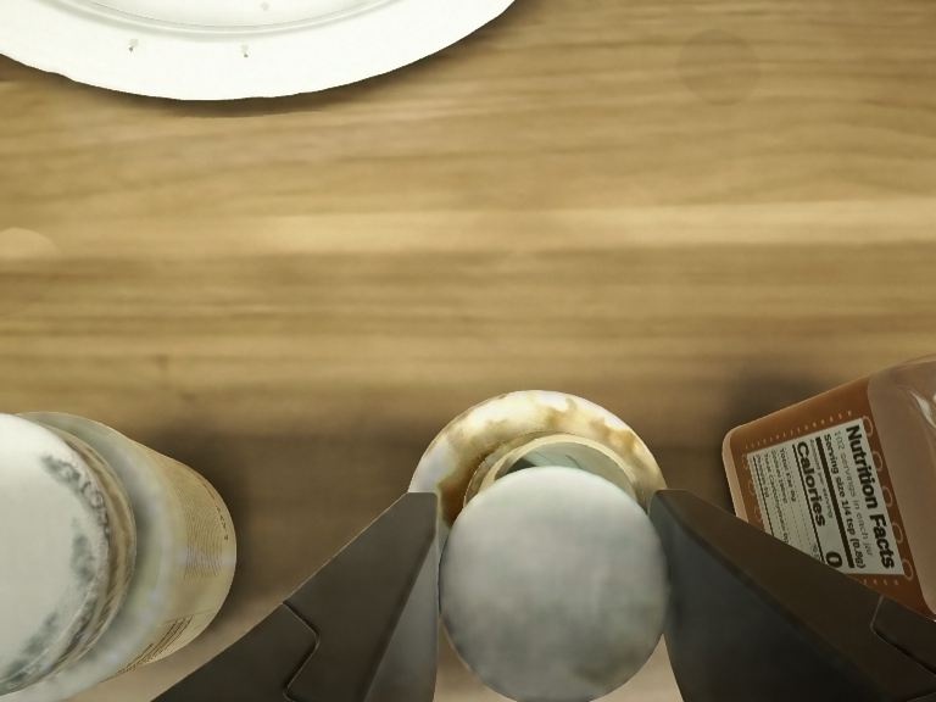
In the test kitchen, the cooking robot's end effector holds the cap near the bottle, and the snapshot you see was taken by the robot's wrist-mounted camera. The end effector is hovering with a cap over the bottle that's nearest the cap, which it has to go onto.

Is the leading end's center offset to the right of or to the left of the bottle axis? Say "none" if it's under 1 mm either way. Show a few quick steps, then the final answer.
Leading end at (546, 587), bottle at (567, 515)
Gap along the axis ≈ 3.9 mm
Pushed straight on, it lands at (541, 586)
Its miss has a component of 27.3 px to the left
Scale that way ≈ 7.63 px/mm
Offset = 27.3 / 7.63 = 3.6 mm
Answer: left
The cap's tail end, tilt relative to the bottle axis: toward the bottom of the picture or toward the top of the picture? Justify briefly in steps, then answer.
Leading end at (546, 587)
10 mm back along its center line: (553, 581)
If it were straight, that would be at (560, 589)
The difference has a component of 8.2 px toward the top of the picture
At about 9.15 px/mm, that's 8.2 / 9.15 = 0.9 mm
Its tail end leans asin(0.9 / 10) = 5° that way, so its leading end points toward the bottom of the picture
Answer: up
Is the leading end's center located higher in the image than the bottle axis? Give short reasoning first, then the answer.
Leading end at (546, 587), bottle at (567, 515)
Gap along the axis ≈ 3.9 mm
Pushed straight on, it lands at (541, 586)
Its miss has a component of 70.8 px toward the bottom of the picture
Scale that way ≈ 7.91 px/mm
Offset = 70.8 / 7.91 = 9.0 mm
Answer: no
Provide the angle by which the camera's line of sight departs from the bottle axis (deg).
11
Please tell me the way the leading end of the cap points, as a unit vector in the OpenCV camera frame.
[0.00, 0.32, 0.95]
